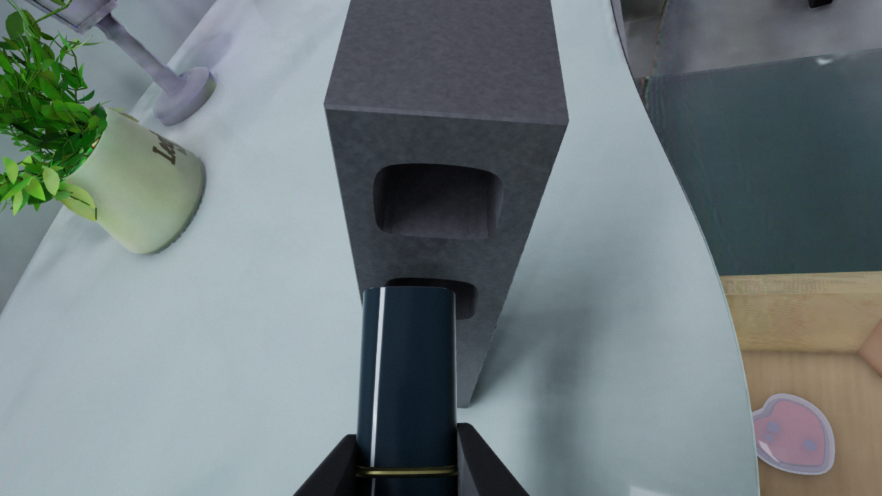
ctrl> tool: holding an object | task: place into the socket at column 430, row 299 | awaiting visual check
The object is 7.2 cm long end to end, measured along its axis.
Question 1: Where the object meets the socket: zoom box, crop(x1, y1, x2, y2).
crop(140, 66, 570, 496)
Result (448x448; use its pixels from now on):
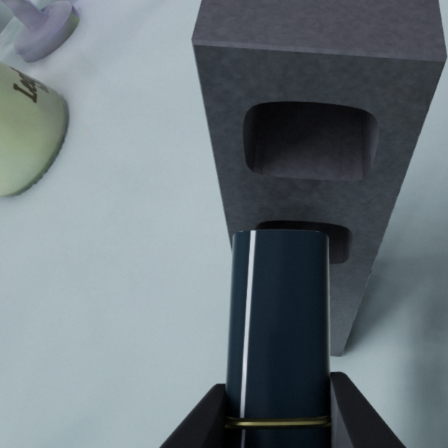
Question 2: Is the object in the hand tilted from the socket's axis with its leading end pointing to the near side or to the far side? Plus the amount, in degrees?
near side, 14 degrees
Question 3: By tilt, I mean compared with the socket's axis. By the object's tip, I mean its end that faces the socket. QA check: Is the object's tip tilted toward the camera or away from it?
The tip is tilted 14° toward the camera.
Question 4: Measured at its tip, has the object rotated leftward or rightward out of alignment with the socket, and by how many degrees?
Leftward, 4°
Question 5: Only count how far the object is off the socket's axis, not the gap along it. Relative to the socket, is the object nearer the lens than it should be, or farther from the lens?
Nearer
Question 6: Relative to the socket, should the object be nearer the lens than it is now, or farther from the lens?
Farther
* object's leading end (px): (281, 238)
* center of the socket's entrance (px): (302, 243)
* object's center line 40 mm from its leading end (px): (277, 435)
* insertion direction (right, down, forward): [0.04, -0.83, 0.55]
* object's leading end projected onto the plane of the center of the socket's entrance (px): (283, 215)
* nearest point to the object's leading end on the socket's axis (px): (301, 265)
